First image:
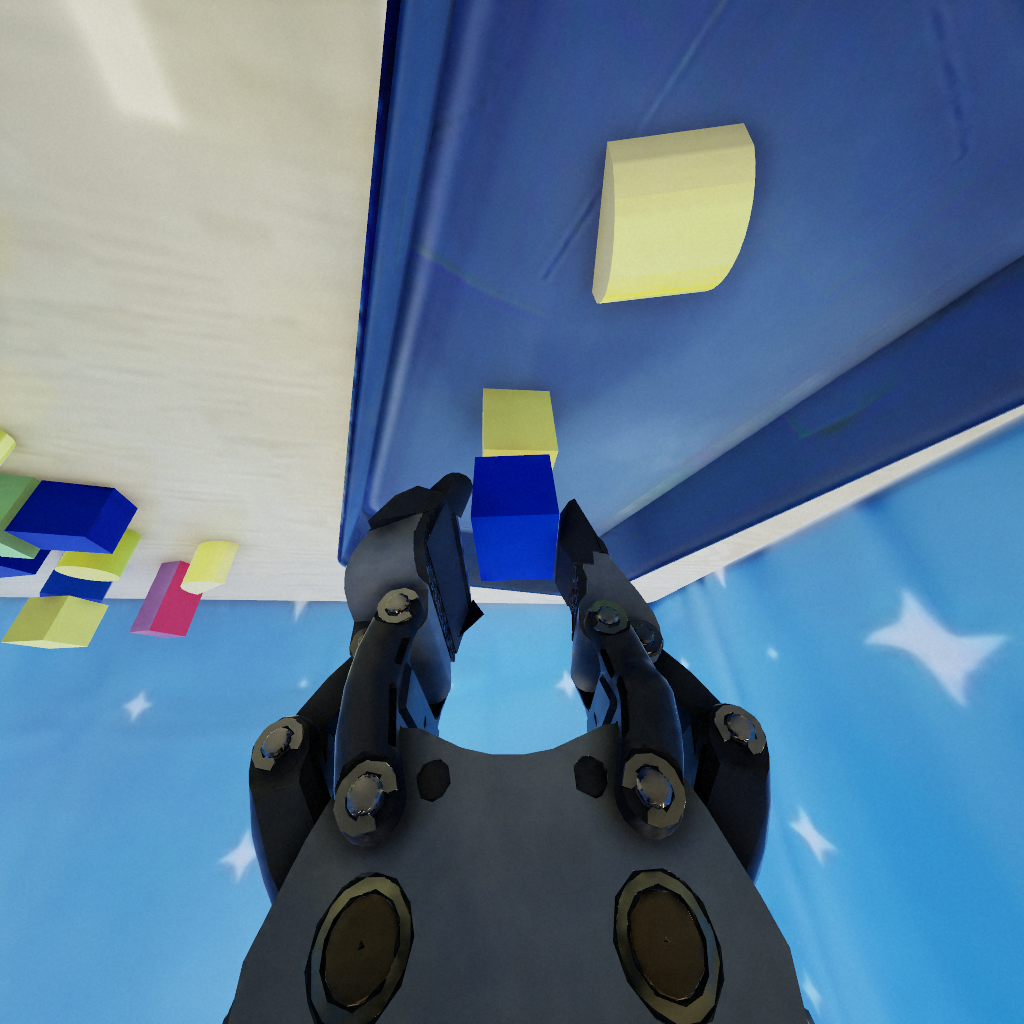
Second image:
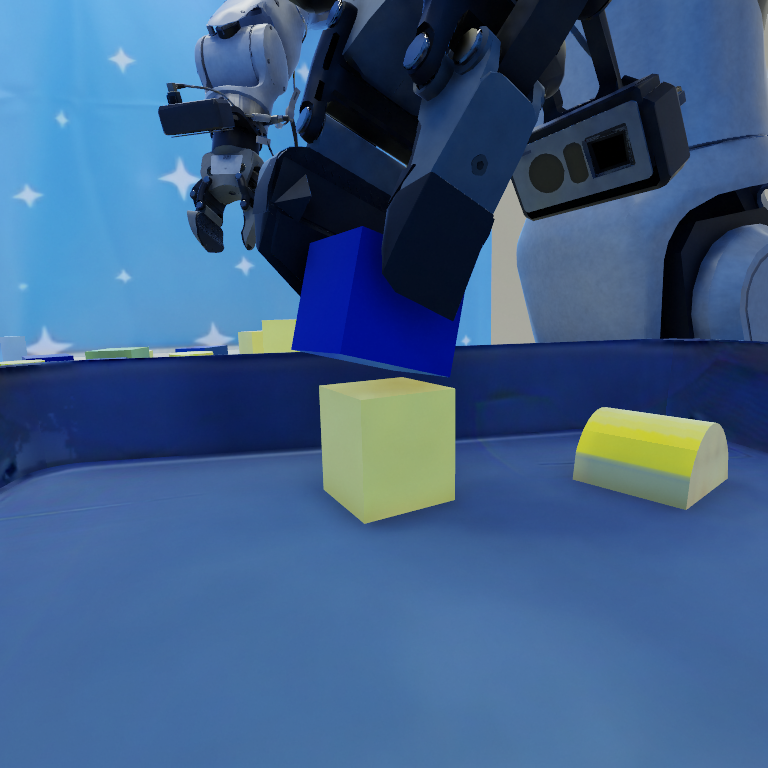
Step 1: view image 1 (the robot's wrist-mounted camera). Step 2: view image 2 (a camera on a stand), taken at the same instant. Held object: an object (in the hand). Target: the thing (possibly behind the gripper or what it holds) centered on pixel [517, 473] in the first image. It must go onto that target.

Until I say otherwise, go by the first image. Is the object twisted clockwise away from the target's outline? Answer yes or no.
No
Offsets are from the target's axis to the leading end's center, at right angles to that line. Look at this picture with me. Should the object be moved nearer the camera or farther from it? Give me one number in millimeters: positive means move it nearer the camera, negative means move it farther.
+3 mm
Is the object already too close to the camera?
No
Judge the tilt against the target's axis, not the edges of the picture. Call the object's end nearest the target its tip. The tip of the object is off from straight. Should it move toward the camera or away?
toward
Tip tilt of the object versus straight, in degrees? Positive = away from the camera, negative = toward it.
+14°
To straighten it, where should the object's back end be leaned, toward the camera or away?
It should be leaned away from the camera.
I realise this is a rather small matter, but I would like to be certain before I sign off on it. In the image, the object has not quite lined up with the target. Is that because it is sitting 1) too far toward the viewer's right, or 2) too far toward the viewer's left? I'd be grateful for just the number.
2
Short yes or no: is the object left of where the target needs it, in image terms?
Yes
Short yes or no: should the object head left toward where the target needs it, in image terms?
No
